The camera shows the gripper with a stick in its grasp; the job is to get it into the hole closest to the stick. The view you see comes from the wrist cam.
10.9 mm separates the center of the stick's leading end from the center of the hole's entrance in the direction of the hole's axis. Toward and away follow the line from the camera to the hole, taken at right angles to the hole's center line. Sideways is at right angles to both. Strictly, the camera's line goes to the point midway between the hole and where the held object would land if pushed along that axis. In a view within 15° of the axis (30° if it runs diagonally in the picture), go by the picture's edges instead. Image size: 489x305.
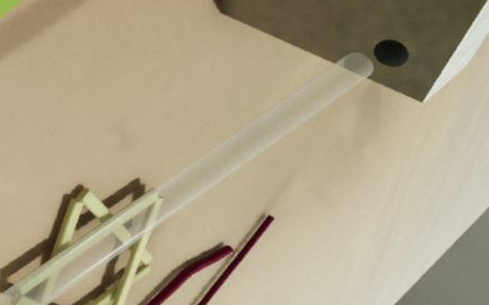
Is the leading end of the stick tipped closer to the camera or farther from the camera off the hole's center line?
Closer

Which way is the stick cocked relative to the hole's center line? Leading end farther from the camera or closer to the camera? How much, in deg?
Closer, 2.5°

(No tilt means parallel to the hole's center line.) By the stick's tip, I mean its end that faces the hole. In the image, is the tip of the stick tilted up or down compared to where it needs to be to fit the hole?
down

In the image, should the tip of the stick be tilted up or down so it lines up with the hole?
up

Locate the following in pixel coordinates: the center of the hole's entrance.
(390, 53)

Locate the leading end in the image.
(358, 65)

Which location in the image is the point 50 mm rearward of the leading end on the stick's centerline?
(216, 164)

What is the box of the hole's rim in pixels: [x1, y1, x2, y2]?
[373, 39, 408, 66]

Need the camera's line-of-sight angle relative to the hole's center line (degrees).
38.6°

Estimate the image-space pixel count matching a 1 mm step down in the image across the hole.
4.1

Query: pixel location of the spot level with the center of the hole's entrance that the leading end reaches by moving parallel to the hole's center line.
(383, 45)

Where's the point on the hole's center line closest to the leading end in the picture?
(365, 73)
